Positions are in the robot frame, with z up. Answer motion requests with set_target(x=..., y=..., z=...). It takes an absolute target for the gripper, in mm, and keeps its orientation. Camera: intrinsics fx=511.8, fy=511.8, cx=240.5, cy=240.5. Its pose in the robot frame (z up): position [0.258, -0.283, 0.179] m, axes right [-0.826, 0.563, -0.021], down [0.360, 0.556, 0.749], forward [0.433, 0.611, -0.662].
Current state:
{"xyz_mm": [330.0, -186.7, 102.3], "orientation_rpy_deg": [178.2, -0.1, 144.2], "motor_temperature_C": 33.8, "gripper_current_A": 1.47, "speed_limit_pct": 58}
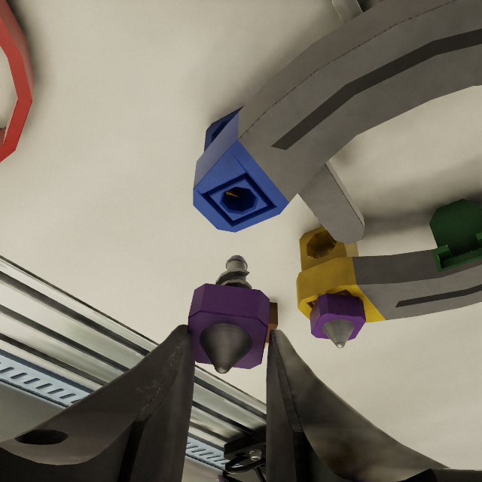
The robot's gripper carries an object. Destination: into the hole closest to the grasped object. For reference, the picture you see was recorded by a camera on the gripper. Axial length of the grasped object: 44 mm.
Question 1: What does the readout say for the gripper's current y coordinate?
-186.7

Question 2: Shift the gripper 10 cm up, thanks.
set_target(x=330.0, y=-186.7, z=202.3)

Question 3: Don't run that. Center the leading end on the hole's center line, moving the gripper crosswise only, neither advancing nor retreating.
set_target(x=331.9, y=-184.3, z=102.3)
